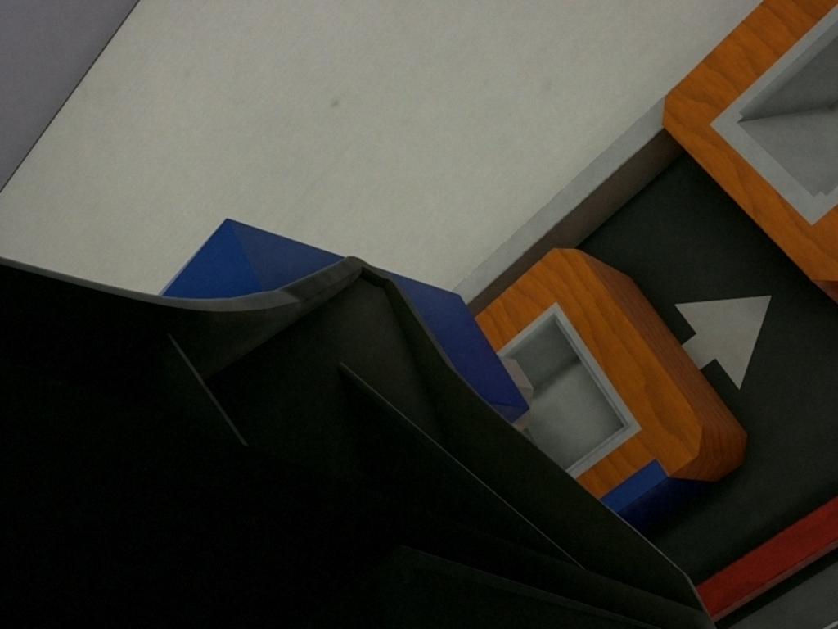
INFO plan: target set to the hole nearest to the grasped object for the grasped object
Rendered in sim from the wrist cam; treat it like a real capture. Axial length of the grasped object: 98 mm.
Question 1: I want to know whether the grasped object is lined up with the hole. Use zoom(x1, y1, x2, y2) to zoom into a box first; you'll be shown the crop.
zoom(340, 260, 670, 590)
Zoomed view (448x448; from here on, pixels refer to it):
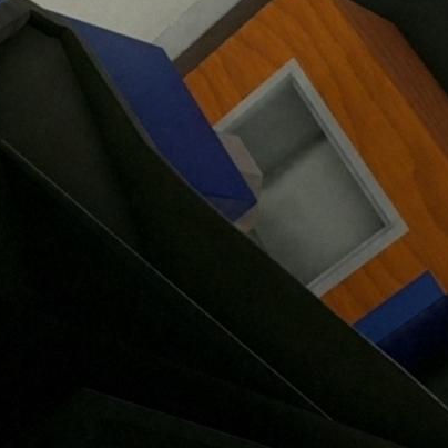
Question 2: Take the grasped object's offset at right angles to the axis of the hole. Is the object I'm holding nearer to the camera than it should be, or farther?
It's farther than it should be.
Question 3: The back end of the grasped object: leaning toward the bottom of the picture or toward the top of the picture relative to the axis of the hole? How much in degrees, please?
1.2° down
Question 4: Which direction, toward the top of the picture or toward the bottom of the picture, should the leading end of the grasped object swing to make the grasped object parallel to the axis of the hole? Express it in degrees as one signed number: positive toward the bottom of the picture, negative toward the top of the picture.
1.2
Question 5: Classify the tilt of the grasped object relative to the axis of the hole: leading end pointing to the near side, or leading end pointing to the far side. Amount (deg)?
1.3° to the far side
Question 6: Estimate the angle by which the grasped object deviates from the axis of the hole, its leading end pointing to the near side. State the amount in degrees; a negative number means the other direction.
-1.3
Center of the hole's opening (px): [268, 204]
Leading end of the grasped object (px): [208, 191]
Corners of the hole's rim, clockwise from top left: [161, 184], [290, 75], [390, 226], [245, 335]
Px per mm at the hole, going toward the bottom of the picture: 5.6
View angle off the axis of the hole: 29.4°
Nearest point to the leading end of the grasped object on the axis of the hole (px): [220, 194]
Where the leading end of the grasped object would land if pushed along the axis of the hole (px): [256, 201]
